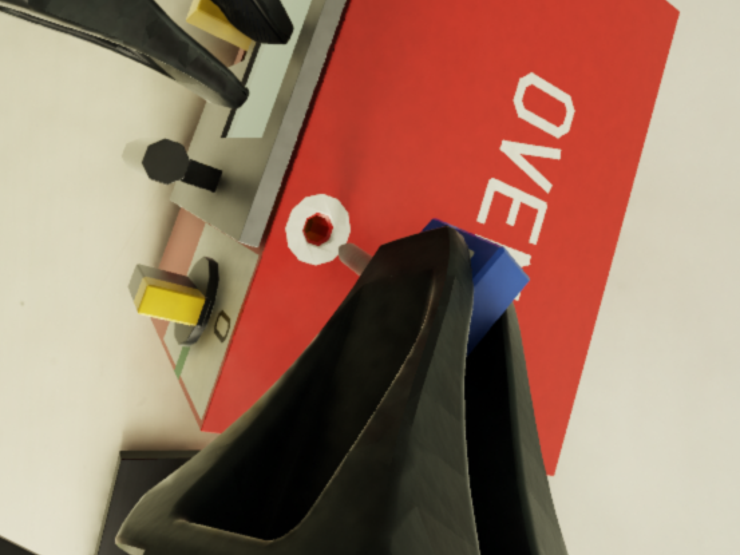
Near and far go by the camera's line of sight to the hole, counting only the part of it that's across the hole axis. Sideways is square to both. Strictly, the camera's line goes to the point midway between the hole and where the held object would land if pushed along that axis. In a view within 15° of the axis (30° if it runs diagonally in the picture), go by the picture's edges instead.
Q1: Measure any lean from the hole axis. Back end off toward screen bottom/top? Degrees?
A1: Toward screen bottom, 7°

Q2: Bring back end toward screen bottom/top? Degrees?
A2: Toward screen top, 7°

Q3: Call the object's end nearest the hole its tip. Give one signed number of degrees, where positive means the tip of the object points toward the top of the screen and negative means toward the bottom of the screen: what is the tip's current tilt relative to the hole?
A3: 7

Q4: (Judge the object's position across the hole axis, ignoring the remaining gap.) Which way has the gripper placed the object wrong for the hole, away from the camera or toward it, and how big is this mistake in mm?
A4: Away from the camera, 7 mm.

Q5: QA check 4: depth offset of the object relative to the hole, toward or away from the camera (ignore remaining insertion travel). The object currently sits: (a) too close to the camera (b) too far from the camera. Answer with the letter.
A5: b

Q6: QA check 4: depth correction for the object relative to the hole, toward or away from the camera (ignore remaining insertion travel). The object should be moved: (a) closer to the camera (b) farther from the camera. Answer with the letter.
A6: a

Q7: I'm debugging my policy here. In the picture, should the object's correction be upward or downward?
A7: Upward

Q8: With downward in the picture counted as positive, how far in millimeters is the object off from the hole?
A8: +3 mm
